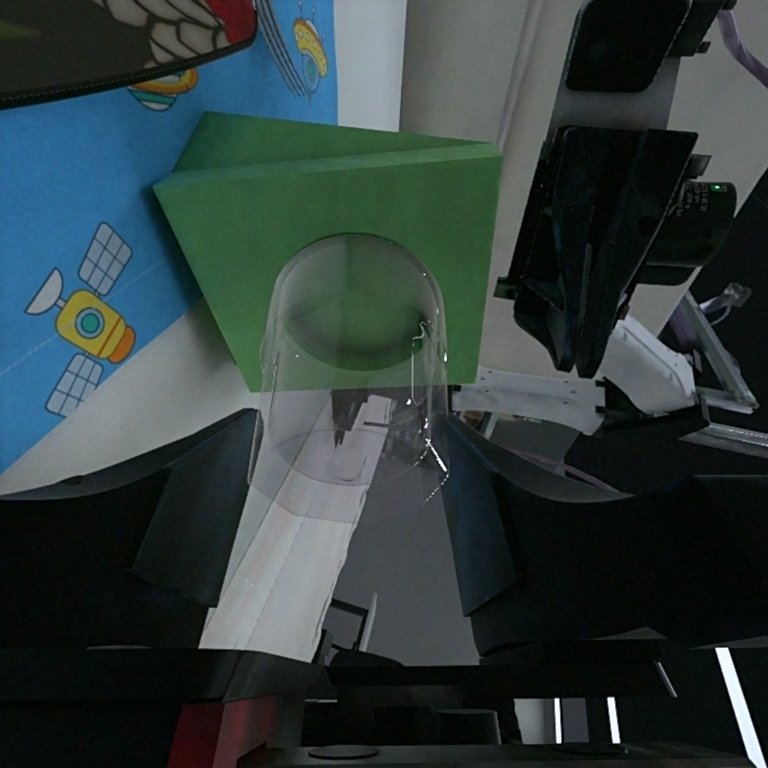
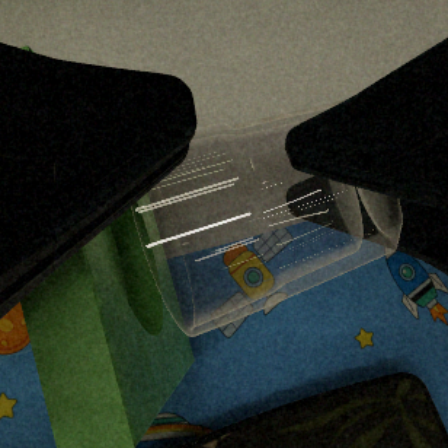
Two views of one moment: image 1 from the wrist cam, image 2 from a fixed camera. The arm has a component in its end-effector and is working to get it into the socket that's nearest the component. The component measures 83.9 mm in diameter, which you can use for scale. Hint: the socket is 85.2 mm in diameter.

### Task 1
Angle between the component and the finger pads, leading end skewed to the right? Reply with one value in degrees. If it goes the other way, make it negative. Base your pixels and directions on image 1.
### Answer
0
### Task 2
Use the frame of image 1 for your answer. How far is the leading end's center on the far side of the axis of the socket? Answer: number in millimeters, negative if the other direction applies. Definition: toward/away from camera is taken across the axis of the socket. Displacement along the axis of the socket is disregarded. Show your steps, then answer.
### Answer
Image 1: leading end at (358, 317), socket at (358, 311)
Image 2: leading end at (162, 241), socket at (131, 238)
Let g be the gap along the axis, d the offset away from image 1's camera, and s the offset to the right in image 1
s ≈ 0.6 mm
In image 1 it looks 2.8 mm out along the axis: 0.55 g + 0.83 d = 2.8
In image 2 it looks 12.5 mm out along the axis: 0.98 g + 0.08 d - 0.19 s = 12.5
Solving: g = 13.3 mm, d = -5.5 mm
=> -5.5
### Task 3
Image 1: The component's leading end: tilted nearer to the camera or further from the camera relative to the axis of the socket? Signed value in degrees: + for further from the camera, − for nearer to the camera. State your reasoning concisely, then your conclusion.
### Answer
Leading end at (358, 317)
50 mm back along its center line: (353, 389)
If it were straight, that would be at (349, 388)
The difference has a component of 0.8 px further from the camera
At about 1.75 px/mm, that's 0.8 / 1.75 = 0.5 mm
Its back end leans asin(0.5 / 50) = 1° that way, so its leading end points nearer to the camera
=> -1
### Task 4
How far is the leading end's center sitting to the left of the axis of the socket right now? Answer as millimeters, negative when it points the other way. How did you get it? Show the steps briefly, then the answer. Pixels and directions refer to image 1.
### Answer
Leading end at (358, 317), socket at (358, 311)
Gap along the axis ≈ 13.3 mm
Pushed straight in, it lands at (360, 303)
Its miss has a component of 1.1 px to the right
Scale that way ≈ 1.9 px/mm
Offset = 1.1 / 1.9 = 0.6 mm
=> -0.6
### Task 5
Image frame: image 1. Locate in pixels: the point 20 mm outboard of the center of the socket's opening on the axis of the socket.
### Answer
(355, 334)
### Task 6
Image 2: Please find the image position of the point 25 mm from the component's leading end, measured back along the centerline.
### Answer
(218, 223)
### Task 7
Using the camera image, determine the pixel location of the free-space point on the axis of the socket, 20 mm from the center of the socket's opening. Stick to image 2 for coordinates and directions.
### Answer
(175, 225)
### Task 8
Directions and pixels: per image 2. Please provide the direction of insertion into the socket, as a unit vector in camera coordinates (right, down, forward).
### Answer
[-0.96, 0.29, 0.04]
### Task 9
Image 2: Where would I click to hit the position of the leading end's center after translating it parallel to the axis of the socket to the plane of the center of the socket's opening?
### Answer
(133, 249)
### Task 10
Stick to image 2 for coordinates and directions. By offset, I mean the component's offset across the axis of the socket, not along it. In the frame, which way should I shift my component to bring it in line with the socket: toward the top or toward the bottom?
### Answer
top
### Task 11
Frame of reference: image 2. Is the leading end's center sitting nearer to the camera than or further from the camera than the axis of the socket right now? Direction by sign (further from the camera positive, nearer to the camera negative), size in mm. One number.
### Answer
-2.5
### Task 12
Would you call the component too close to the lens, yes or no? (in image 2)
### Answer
Yes
